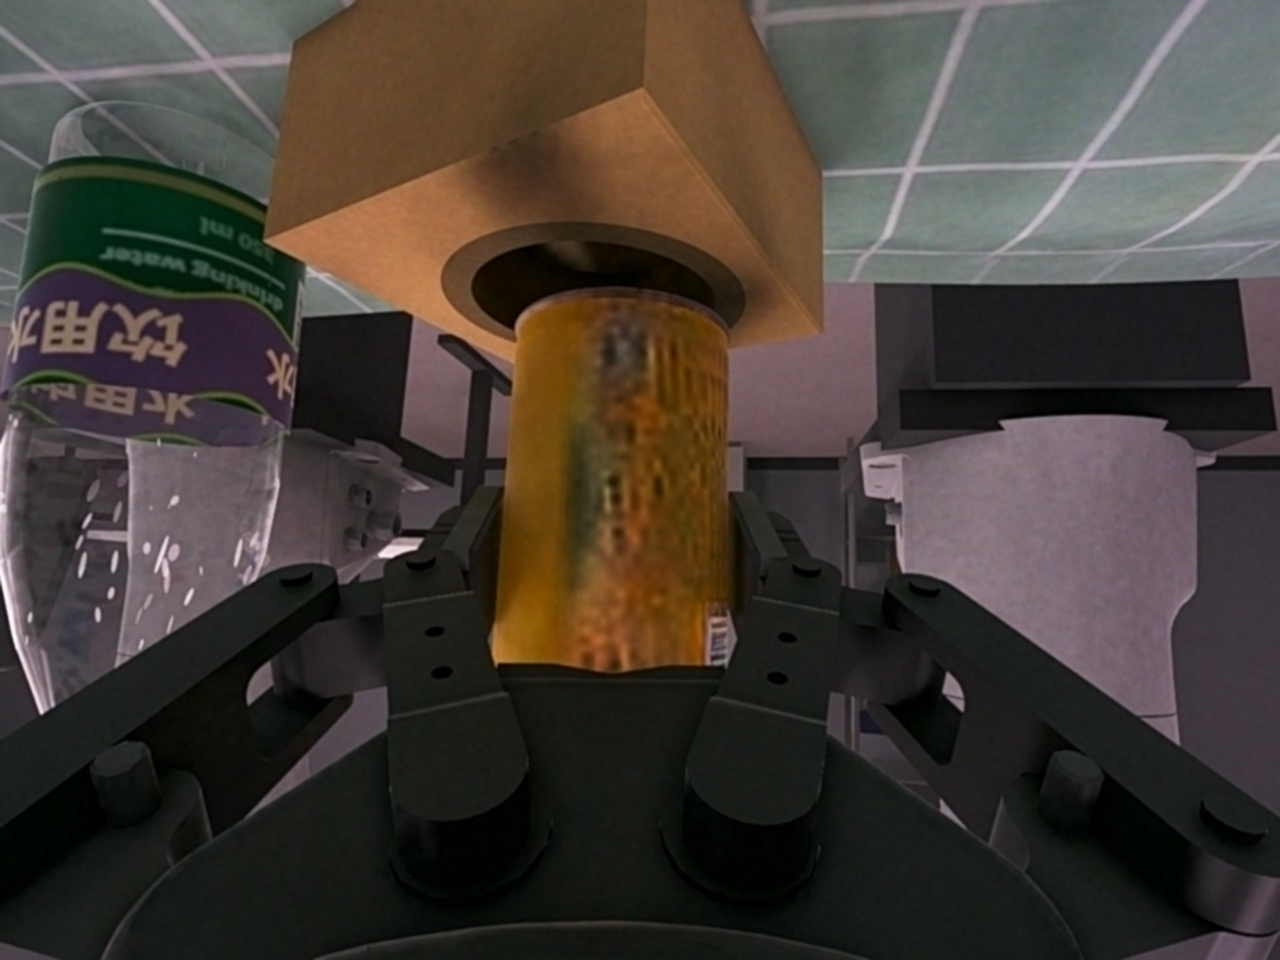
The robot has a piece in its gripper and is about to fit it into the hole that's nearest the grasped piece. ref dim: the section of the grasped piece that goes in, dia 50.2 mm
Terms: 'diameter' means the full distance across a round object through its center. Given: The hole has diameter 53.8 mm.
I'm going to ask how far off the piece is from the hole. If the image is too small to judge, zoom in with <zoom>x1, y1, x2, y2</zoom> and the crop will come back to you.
<zoom>270, 150, 900, 780</zoom>
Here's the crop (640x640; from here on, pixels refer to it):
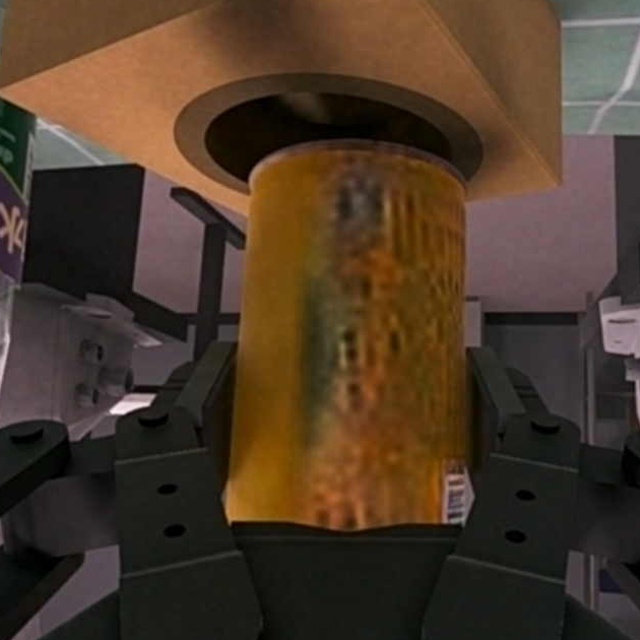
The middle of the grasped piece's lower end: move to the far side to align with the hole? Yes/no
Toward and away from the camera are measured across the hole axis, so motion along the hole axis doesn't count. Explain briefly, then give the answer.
Leading end at (359, 188), hole at (330, 157)
Gap along the axis ≈ 2.9 mm
Pushed straight in, it lands at (359, 176)
Its miss has a component of 16.6 px to the far side
Scale that way ≈ 1.86 px/mm
Offset = 16.6 / 1.86 = 8.9 mm
Answer: No
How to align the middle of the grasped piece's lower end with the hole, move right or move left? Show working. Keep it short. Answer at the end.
Leading end at (359, 188), hole at (330, 157)
Gap along the axis ≈ 2.9 mm
Pushed straight in, it lands at (359, 176)
Its miss has a component of 30.2 px right
Scale that way ≈ 4.43 px/mm
Offset = 30.2 / 4.43 = 6.8 mm
Answer: Left
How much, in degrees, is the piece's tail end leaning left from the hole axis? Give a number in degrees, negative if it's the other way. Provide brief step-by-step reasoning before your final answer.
Leading end at (359, 188)
50 mm back along its center line: (350, 403)
If it were straight, that would be at (348, 403)
The difference has a component of 1.6 px right
At about 4.56 px/mm, that's 1.6 / 4.56 = 0.4 mm
Its tail end leans asin(0.4 / 50) = 0° that way
Answer: 0
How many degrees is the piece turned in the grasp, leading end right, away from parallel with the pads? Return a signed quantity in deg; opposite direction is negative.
1
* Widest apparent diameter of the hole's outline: 249 px
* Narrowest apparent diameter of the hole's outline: 109 px
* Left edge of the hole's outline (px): (206, 149)
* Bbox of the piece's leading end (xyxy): [249, 137, 468, 224]
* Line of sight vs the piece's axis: 68 degrees
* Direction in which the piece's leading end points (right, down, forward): [0.03, -0.98, 0.18]
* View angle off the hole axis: 65 degrees
